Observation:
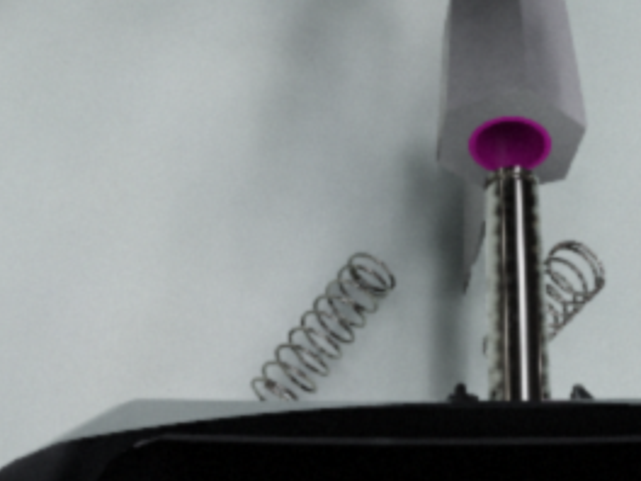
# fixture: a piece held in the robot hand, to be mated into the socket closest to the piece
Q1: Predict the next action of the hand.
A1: Tilt the piece's rear end 4.3 degrees toward the camera, pivoting on its leading end. Move the piece 4 mm toward the camera. Then guide it straight in.
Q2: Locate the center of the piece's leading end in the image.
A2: (511, 180)
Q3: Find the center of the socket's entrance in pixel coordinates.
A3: (510, 146)
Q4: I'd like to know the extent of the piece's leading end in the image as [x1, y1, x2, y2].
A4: [484, 164, 538, 195]
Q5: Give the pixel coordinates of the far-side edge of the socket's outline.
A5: (511, 169)
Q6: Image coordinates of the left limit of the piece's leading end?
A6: (484, 181)
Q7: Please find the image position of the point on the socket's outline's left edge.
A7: (474, 147)
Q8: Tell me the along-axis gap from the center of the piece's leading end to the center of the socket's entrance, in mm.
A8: 7
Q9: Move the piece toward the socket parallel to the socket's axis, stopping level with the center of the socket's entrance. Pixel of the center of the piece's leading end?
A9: (510, 157)
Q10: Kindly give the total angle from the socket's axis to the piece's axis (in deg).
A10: 4.3
